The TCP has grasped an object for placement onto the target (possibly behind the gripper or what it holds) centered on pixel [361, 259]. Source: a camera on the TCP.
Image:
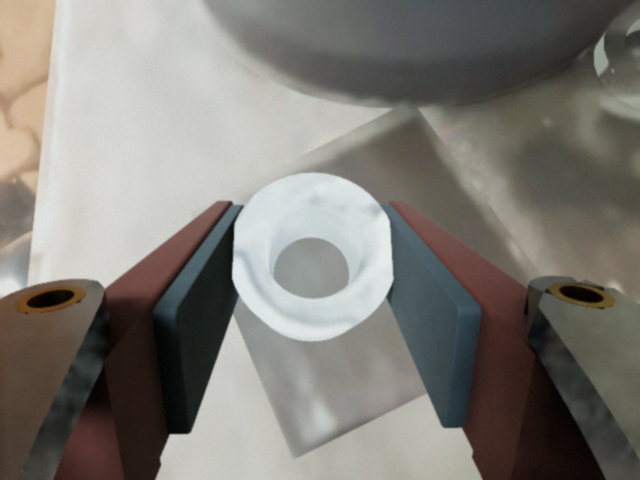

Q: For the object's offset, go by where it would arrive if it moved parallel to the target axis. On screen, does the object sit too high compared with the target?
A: No

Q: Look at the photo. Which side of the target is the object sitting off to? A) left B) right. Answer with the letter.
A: A

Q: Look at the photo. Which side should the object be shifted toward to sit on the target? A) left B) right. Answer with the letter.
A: B

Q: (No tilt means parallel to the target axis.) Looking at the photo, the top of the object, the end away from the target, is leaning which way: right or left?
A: right

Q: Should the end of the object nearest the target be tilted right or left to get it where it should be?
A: right

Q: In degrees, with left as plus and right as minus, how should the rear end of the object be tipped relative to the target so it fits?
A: +10.8°
